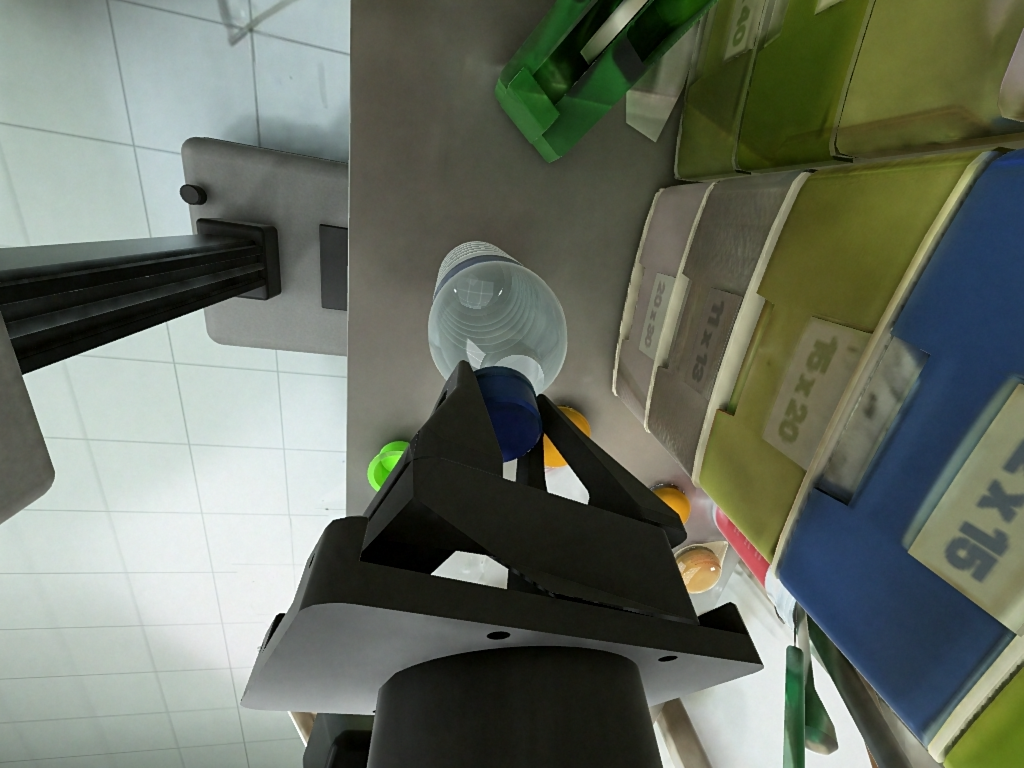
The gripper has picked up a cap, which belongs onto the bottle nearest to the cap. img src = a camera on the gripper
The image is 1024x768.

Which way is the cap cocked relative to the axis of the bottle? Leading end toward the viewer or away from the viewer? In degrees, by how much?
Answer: 11 degrees toward
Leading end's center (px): (493, 402)
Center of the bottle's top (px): (516, 381)
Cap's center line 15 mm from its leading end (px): (497, 425)
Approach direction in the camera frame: [-0.14, -0.39, 0.91]
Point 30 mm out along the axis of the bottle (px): (527, 411)
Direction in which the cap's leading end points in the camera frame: [-0.14, -0.56, 0.82]
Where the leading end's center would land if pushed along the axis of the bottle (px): (490, 386)
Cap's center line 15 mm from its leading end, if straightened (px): (497, 419)
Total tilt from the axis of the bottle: 11 degrees
